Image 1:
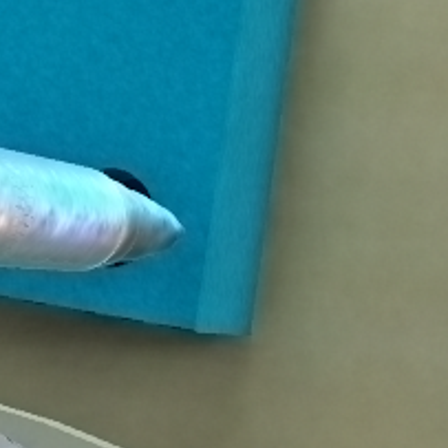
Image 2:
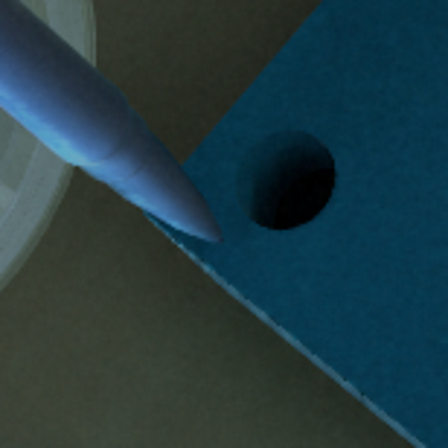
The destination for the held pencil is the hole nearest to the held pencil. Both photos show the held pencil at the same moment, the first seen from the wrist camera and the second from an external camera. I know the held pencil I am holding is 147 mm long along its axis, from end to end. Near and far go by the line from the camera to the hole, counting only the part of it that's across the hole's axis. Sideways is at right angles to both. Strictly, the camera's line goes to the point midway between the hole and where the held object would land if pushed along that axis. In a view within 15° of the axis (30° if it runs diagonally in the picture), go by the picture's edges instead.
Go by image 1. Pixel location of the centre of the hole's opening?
x=107, y=217
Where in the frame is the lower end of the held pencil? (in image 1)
x=180, y=233
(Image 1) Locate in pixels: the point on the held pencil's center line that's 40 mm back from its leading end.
x=41, y=209
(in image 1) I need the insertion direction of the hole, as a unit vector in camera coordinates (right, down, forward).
[0.44, 0.16, 0.88]
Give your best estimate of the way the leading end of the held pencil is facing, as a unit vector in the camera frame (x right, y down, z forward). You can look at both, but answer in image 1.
[0.43, 0.14, 0.89]
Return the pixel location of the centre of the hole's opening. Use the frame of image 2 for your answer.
x=285, y=179
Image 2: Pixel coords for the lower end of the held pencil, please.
x=219, y=239
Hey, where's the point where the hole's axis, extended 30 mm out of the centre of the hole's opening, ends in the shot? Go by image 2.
x=171, y=65
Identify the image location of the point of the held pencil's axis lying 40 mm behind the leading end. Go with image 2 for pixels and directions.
x=53, y=88
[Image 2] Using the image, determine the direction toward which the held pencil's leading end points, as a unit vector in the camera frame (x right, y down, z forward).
[0.40, 0.37, 0.84]
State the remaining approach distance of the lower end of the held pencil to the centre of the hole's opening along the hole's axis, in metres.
0.001 m
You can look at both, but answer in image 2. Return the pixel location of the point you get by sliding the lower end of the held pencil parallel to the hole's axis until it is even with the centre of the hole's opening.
x=224, y=244
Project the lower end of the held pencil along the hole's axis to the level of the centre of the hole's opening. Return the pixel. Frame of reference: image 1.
x=184, y=234
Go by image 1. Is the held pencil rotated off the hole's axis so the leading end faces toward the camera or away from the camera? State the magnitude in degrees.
Away, 1 degree
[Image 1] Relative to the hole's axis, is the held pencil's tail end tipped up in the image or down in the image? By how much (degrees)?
Down, 1 degree
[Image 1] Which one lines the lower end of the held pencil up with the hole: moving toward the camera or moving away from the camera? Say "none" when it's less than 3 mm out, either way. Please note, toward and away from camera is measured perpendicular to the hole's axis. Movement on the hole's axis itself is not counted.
Away
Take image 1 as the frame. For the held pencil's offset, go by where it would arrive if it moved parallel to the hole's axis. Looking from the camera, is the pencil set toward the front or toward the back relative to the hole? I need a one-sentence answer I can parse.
It is set toward the front.
